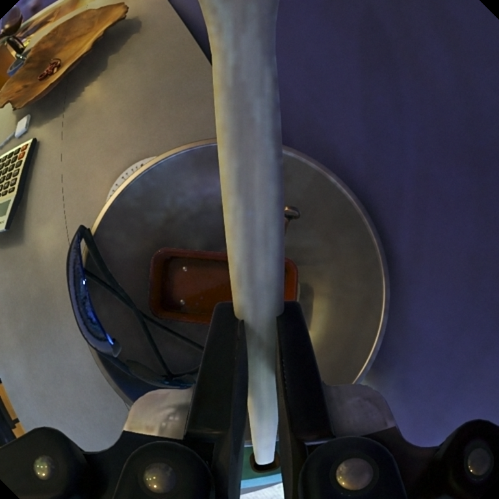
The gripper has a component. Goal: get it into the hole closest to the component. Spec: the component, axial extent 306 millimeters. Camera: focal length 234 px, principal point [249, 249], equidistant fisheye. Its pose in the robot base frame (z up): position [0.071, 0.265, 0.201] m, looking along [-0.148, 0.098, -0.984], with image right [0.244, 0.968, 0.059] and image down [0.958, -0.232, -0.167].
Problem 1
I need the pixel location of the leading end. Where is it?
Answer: [264, 458]
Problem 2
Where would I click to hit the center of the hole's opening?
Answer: [265, 460]
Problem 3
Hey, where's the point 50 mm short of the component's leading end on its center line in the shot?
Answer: [262, 428]
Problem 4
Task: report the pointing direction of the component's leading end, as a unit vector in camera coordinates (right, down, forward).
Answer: [0.06, 0.93, 0.36]
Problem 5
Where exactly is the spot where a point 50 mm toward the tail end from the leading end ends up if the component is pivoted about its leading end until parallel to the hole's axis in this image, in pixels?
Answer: [263, 429]
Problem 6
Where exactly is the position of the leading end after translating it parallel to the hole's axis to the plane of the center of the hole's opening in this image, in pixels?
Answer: [264, 462]
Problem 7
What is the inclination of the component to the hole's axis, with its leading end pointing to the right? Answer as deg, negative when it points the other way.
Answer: 0
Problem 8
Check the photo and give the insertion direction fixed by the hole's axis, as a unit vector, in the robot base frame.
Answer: [0.84, -0.12, -0.52]
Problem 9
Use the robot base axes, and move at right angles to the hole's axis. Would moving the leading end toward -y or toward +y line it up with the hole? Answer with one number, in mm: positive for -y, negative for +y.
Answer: -1
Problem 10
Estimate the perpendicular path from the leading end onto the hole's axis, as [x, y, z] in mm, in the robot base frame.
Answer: [-0.7, 0.8, -1.2]
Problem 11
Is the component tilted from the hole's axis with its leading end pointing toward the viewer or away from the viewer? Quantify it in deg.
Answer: toward, 1 degree
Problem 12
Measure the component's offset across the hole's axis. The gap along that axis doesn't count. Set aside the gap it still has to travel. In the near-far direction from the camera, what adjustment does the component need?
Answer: Move it farther from the camera.
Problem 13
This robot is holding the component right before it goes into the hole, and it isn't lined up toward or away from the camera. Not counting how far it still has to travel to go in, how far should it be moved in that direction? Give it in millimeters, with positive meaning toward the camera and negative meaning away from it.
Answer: -2 mm
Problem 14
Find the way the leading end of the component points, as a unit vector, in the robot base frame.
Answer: [0.85, -0.12, -0.51]
